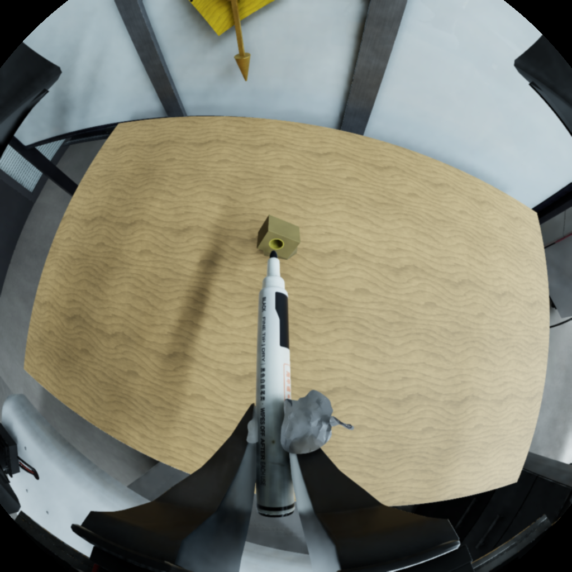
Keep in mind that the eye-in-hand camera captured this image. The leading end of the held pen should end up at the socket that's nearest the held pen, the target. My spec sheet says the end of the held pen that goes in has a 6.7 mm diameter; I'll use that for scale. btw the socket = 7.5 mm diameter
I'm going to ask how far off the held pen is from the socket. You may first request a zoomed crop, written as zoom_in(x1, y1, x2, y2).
zoom_in(220, 210, 320, 310)
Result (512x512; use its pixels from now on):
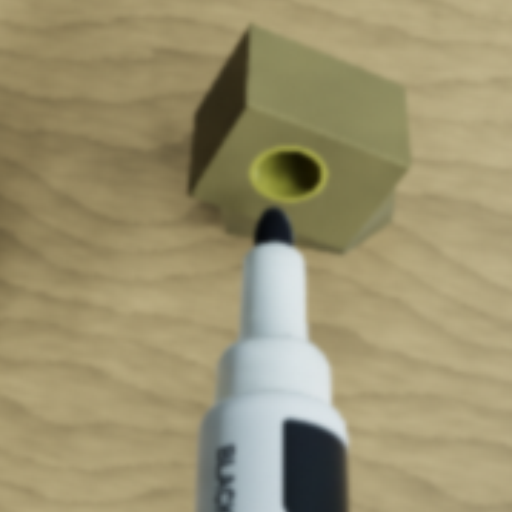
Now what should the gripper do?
Tilt the held pen's rear end 5 deg closer to the camera, pivoting on its leading end. Shift the held pen 1.6 mm right. Then push it straight in.
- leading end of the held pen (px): (274, 209)
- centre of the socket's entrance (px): (288, 174)
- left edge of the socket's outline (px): (255, 174)
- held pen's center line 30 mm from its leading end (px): (272, 448)
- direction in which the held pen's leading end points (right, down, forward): [-0.02, -0.85, 0.53]
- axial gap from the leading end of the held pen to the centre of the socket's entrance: 5.9 mm
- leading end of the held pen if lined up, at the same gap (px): (288, 211)
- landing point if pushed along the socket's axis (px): (274, 172)
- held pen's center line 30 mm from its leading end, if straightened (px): (269, 435)
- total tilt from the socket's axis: 5 deg
